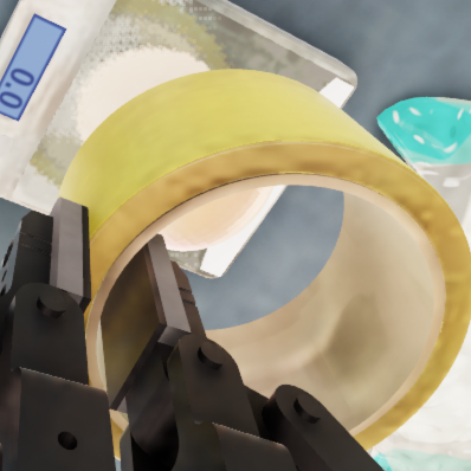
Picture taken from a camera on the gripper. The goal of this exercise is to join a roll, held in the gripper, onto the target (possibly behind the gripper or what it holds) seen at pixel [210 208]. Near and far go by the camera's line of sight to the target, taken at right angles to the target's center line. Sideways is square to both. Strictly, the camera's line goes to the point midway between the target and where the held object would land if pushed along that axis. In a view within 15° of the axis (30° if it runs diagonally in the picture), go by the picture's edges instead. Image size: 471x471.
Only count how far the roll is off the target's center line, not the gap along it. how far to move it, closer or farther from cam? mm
closer, 6.4 mm
